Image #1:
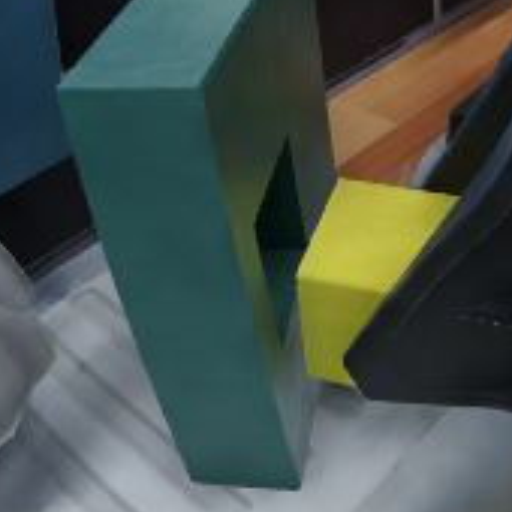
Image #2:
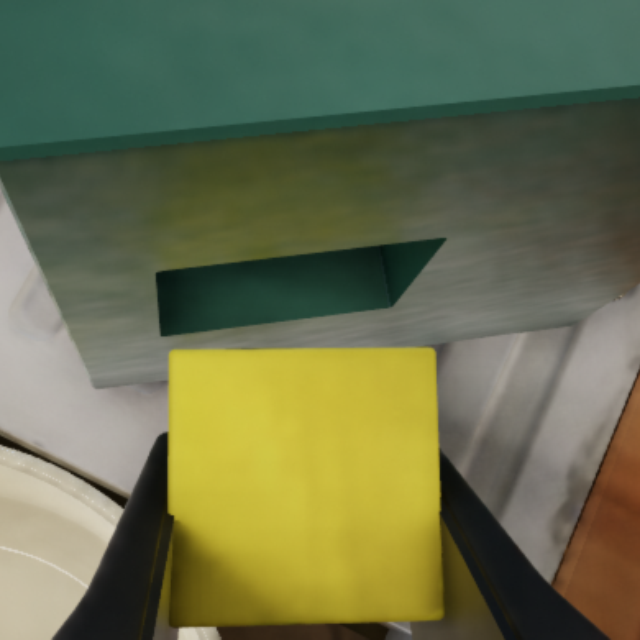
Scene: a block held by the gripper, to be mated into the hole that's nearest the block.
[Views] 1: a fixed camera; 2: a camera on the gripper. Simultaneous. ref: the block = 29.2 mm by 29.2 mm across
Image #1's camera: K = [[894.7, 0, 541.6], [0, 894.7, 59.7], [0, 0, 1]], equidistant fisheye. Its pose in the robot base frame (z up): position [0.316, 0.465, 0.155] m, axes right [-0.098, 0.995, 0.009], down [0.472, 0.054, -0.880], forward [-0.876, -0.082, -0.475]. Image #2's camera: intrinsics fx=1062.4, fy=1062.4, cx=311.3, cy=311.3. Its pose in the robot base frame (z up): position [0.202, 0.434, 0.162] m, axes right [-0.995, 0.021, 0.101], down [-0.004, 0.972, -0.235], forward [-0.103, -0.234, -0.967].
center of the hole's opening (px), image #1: (283, 239)
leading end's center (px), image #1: (322, 277)
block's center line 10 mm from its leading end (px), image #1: (370, 286)
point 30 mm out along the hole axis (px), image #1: (438, 241)
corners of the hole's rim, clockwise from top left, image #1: (288, 132), (307, 250), (281, 349), (253, 225)
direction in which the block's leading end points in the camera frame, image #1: [-0.99, -0.13, 0.03]
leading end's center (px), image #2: (295, 360)
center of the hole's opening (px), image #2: (290, 292)
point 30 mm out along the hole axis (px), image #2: (332, 559)
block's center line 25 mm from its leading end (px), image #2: (298, 570)
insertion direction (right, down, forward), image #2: [-0.16, -0.96, 0.22]
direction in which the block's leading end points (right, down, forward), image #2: [-0.02, -0.99, 0.15]
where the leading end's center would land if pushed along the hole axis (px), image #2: (287, 312)
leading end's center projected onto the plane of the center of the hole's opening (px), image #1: (292, 276)
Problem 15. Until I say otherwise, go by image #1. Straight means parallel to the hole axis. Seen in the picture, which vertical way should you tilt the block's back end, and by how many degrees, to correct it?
Up, 9°
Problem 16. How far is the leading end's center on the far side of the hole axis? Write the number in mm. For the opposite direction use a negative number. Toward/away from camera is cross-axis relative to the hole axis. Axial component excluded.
+7.1
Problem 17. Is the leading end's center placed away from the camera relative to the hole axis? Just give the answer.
yes
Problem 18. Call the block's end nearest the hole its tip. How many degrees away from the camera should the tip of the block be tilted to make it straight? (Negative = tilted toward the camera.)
-2°
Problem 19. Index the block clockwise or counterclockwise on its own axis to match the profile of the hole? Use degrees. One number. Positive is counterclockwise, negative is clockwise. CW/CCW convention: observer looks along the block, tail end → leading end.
-3
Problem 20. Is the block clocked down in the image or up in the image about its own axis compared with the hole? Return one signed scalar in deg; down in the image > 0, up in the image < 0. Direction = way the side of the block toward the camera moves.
+3
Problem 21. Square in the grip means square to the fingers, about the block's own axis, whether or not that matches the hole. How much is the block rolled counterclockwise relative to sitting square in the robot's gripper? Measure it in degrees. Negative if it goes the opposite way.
+1
